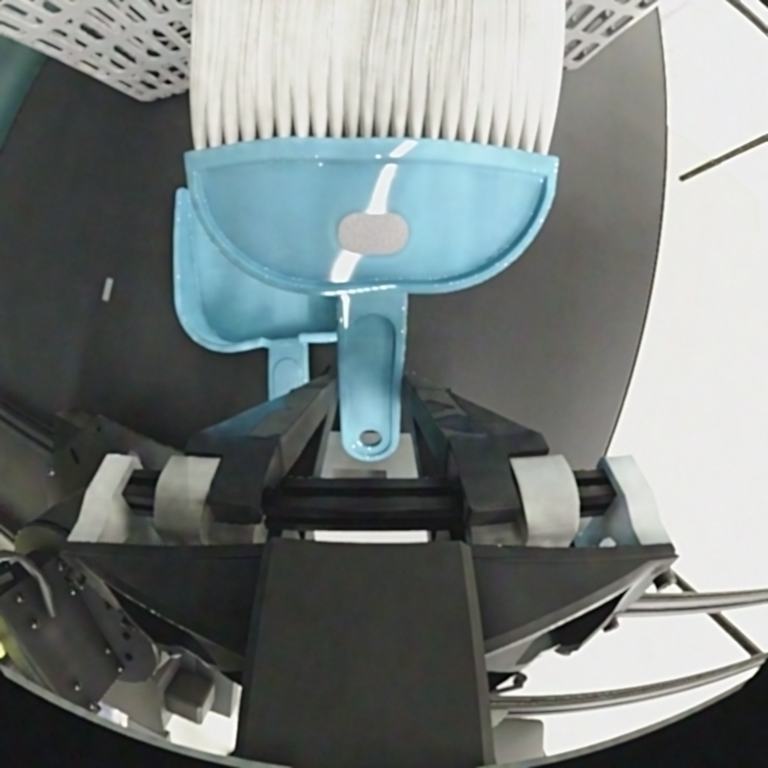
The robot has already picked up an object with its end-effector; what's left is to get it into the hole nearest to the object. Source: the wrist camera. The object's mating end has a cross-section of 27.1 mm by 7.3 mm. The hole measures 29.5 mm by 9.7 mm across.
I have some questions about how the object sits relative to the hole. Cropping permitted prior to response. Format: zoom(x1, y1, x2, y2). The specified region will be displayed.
zoom(240, 240, 530, 530)
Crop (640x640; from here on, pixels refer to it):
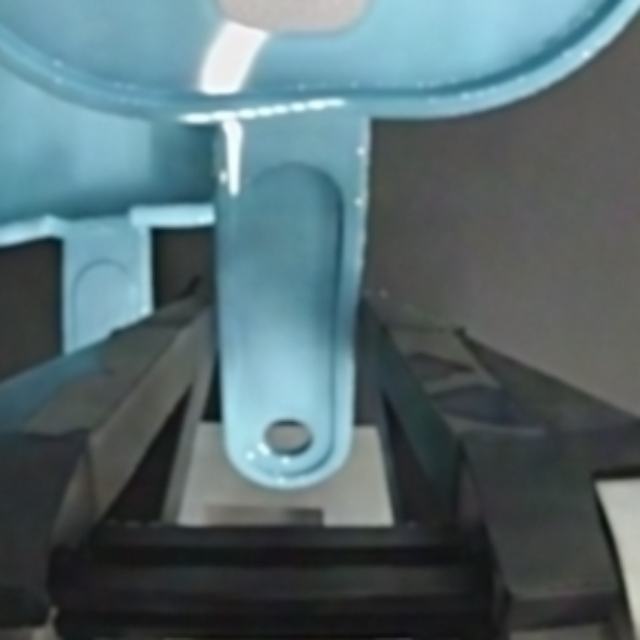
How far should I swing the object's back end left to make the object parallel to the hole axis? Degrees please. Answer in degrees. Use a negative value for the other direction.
0
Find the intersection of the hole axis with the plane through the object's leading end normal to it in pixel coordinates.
(260, 476)
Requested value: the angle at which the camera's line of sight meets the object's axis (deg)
44
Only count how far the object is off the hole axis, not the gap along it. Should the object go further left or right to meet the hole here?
left
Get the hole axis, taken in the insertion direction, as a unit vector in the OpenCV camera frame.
[-0.04, 0.86, 0.51]
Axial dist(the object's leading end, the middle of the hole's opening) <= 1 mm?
No
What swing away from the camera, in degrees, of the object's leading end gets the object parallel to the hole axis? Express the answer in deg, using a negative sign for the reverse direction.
-4
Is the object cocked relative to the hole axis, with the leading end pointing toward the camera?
No
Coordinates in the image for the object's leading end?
(285, 478)
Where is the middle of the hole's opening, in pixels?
(261, 519)
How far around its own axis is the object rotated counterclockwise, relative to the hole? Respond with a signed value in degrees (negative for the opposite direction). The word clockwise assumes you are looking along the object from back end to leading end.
1
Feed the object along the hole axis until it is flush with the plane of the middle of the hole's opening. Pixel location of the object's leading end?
(284, 521)
